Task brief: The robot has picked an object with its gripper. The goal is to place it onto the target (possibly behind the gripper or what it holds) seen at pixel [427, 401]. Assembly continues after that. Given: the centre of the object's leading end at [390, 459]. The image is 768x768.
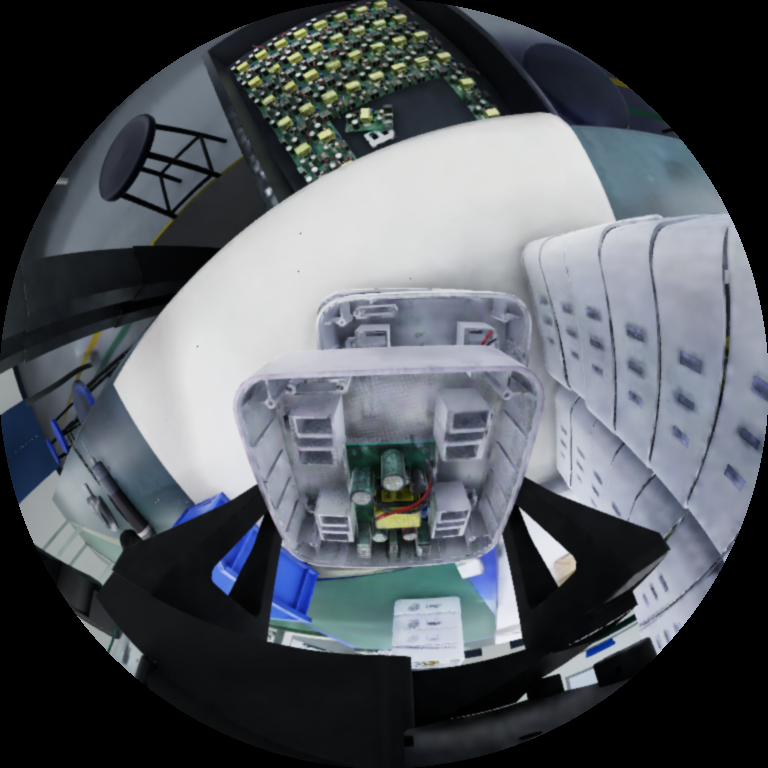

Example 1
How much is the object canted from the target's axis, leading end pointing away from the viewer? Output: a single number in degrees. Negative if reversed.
0
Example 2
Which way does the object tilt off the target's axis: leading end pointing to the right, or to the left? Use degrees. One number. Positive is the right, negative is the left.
-5
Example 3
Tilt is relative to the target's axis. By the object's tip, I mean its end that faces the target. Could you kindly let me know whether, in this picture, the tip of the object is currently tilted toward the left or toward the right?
The tip is tilted toward the left.
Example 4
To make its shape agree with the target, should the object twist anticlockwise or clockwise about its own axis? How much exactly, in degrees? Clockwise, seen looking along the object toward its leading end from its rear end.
anticlockwise, 1 degree
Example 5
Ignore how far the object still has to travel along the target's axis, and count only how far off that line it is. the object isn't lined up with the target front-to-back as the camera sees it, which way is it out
back, away from the camera
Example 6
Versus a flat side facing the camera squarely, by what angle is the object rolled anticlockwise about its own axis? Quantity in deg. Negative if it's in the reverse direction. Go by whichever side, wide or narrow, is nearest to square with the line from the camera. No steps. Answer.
-1
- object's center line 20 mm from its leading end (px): [392, 494]
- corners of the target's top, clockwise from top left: [310, 299], [534, 294], [508, 474], [339, 479]
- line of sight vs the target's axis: 26 degrees
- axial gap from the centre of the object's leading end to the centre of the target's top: 20.7 mm
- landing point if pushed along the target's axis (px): [393, 432]
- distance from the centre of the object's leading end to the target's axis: 22.8 mm
